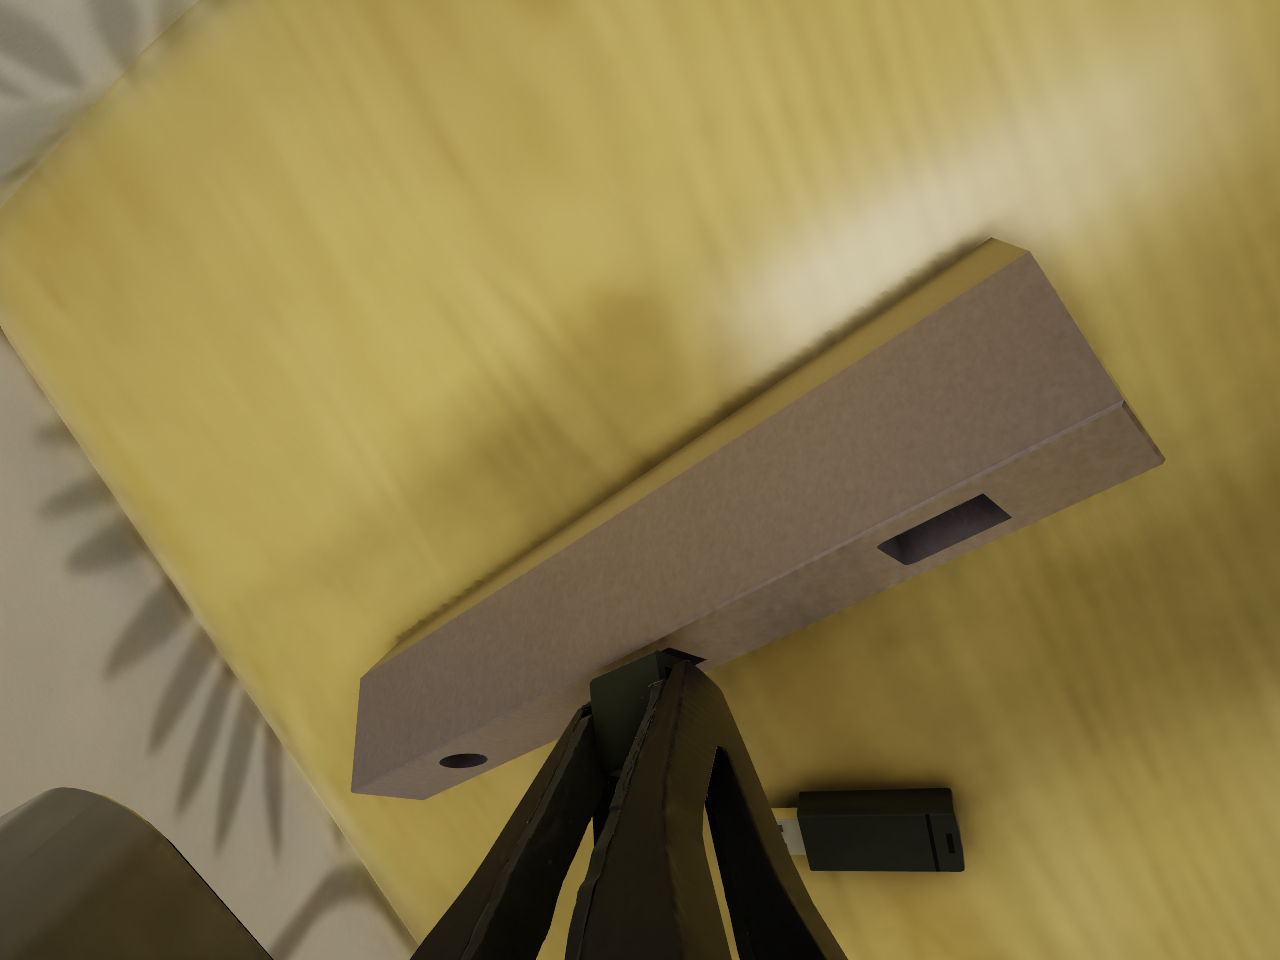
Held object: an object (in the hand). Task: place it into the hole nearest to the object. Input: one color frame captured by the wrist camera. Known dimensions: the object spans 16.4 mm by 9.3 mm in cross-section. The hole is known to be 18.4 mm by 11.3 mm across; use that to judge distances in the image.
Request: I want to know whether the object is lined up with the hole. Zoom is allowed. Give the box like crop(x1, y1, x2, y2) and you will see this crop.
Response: crop(460, 550, 690, 780)
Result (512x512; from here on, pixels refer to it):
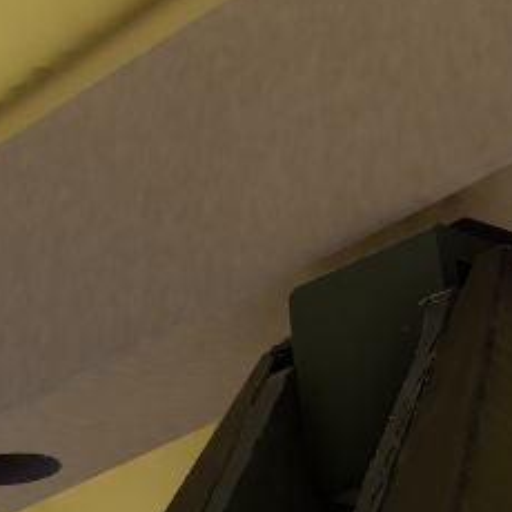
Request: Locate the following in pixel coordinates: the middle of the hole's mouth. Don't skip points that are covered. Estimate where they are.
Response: (431, 267)
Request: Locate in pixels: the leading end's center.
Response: (390, 266)
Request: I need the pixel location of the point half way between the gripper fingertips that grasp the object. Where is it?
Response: (418, 344)
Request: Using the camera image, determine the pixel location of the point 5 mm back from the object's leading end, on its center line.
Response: (399, 325)
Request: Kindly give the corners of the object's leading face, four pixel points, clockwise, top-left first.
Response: (281, 288), (433, 221), (499, 245), (352, 308)
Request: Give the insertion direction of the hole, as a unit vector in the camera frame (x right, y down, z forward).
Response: [-0.12, -0.81, 0.57]
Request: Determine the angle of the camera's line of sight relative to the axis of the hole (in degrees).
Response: 69 degrees
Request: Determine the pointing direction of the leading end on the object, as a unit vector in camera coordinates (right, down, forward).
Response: [-0.15, -0.81, 0.56]
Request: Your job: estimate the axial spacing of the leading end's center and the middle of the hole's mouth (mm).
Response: 3.3 mm
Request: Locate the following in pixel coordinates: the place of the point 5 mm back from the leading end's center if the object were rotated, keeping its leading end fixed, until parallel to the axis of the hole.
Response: (397, 324)
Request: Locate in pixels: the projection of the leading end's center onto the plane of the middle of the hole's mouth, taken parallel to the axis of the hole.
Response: (385, 229)
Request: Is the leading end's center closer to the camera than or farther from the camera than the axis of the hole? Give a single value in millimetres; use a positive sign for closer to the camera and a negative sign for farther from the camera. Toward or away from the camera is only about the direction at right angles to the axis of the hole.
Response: 9.8
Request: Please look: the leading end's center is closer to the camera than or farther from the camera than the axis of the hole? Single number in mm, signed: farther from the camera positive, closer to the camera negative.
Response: -9.8
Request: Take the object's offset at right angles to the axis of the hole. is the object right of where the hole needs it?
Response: no
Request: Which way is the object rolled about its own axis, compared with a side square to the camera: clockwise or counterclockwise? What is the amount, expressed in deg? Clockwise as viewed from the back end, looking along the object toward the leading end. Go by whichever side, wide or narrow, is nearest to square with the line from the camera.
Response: counterclockwise, 35 degrees
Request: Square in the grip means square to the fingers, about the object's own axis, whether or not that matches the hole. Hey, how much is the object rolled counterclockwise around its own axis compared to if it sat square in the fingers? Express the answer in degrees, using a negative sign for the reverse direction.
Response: 1
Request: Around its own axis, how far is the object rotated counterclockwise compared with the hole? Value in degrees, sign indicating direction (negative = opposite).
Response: -5
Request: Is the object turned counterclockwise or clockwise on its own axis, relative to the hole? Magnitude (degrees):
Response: clockwise, 5 degrees
